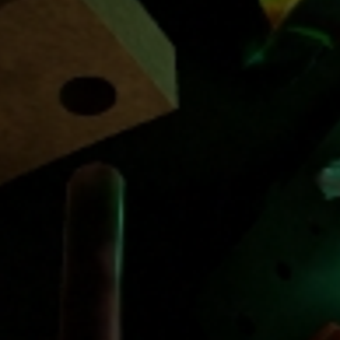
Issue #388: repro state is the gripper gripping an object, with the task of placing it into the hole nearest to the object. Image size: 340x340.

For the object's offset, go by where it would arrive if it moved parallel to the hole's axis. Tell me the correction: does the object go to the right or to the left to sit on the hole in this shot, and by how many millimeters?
To the left, 2.2 millimeters
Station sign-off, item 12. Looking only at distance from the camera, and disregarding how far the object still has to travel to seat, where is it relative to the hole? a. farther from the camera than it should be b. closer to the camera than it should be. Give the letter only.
b
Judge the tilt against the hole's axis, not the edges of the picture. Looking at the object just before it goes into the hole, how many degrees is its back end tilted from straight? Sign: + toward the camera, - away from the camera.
-6.0°
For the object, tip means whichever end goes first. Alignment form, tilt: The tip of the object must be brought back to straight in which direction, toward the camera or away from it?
The tip must be brought back 6.0° away from the camera.
